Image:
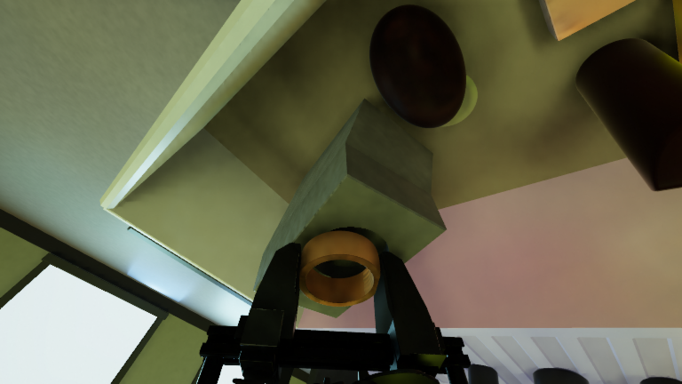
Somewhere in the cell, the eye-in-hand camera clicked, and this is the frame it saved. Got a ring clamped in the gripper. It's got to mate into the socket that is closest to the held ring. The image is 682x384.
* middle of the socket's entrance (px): (349, 255)
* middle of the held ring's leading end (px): (339, 258)
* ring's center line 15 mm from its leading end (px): (339, 283)
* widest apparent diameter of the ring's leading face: 77 px
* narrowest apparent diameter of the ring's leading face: 52 px
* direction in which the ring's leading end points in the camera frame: [-0.01, -0.58, 0.82]
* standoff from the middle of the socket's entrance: 1.9 mm
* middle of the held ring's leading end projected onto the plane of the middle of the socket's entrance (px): (339, 255)
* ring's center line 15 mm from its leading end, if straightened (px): (339, 283)
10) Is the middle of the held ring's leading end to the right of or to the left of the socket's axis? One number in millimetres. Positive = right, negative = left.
-5.1
